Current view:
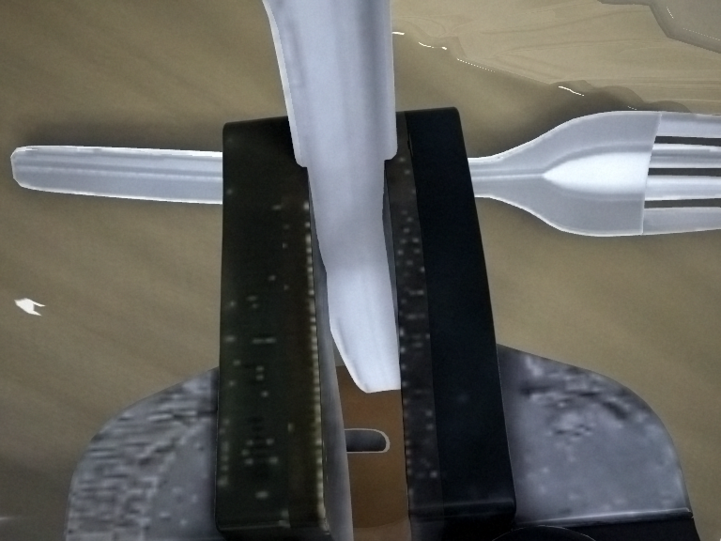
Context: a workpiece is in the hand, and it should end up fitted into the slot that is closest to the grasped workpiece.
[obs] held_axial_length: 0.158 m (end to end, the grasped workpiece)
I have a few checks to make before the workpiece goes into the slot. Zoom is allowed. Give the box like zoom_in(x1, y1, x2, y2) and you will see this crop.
zoom_in(200, 240, 490, 530)
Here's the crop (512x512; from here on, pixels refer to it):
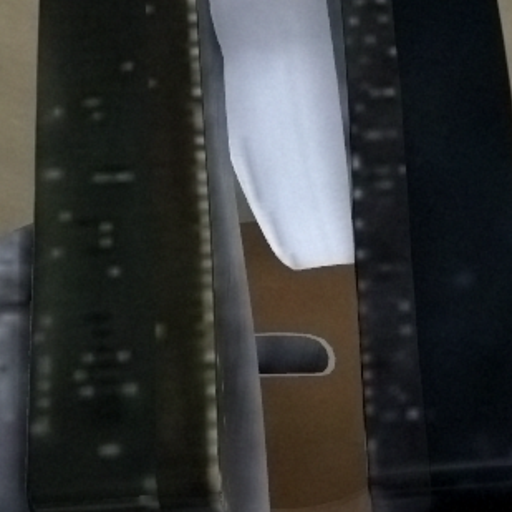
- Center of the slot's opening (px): [273, 354]
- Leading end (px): [327, 259]
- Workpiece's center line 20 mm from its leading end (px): [309, 185]
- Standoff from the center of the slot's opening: 19.6 mm
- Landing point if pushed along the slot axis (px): [302, 368]
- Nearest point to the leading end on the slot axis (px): [295, 244]
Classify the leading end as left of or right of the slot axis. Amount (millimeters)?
3.3 mm right
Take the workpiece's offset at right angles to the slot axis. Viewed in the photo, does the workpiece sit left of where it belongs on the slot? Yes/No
No
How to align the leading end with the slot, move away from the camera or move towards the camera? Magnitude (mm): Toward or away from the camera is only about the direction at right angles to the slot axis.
0.8 mm away
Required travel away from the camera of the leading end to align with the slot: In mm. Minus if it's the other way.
0.8
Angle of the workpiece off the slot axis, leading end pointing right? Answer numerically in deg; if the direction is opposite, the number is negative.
8.5
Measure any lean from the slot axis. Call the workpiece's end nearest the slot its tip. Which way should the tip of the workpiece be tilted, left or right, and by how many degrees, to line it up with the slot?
Left, 8.5 degrees
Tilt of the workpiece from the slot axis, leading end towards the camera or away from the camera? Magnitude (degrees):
19.7 degrees away
